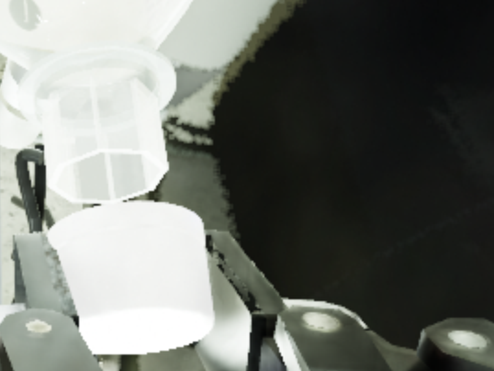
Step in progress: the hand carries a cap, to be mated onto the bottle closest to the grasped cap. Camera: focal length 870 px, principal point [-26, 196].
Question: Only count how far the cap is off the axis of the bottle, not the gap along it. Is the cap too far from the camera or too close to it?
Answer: Too close to the camera, by 2.7 mm.
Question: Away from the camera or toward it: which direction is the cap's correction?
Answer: Away from the camera.
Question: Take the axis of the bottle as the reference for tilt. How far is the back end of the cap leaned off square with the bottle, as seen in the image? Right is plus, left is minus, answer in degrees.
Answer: -2°
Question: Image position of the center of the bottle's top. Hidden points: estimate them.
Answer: [107, 177]
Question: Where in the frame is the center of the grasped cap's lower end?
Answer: [123, 233]
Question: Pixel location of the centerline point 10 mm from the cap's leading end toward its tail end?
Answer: [128, 283]
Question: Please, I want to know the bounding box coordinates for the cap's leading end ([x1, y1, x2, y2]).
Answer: [46, 200, 202, 261]
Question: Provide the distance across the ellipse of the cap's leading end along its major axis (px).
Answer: 157
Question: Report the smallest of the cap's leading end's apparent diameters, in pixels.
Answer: 59
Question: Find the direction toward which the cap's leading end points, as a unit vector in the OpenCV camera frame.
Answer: [-0.02, -0.90, 0.43]
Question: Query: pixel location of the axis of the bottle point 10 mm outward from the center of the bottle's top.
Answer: [113, 223]
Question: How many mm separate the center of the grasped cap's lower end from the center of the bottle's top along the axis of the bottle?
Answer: 13.6 mm
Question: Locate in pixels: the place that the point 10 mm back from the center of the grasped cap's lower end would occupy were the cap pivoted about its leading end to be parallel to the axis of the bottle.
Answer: [130, 282]
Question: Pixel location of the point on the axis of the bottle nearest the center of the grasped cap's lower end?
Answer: [115, 240]
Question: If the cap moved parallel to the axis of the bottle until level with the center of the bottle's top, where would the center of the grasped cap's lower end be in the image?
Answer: [114, 170]
